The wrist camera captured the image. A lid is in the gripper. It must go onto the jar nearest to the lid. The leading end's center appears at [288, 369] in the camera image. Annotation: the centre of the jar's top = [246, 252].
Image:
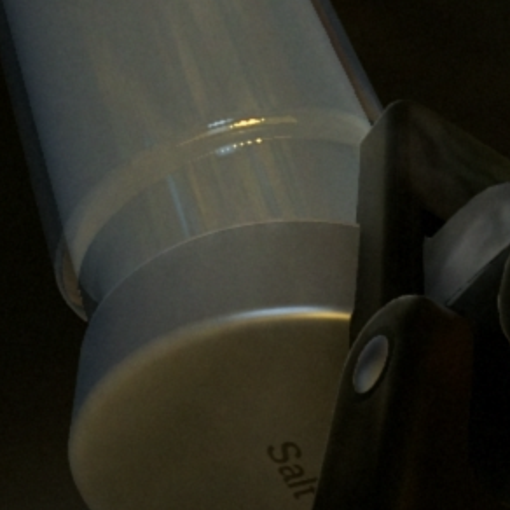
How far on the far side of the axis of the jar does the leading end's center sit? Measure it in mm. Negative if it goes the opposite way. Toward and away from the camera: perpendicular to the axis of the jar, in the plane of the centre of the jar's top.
0
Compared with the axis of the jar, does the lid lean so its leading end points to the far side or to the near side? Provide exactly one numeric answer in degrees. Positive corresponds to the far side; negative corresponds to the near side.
+17
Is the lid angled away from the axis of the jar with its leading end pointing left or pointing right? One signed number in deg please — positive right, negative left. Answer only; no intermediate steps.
+12
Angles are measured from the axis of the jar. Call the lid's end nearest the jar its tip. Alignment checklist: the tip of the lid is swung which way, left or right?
right
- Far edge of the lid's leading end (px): [319, 483]
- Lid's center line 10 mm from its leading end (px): [293, 443]
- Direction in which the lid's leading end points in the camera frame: [-0.09, -0.70, 0.71]
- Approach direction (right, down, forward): [-0.34, -0.81, 0.48]
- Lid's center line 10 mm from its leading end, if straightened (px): [318, 450]
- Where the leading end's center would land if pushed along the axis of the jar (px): [245, 251]
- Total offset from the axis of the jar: 0 mm
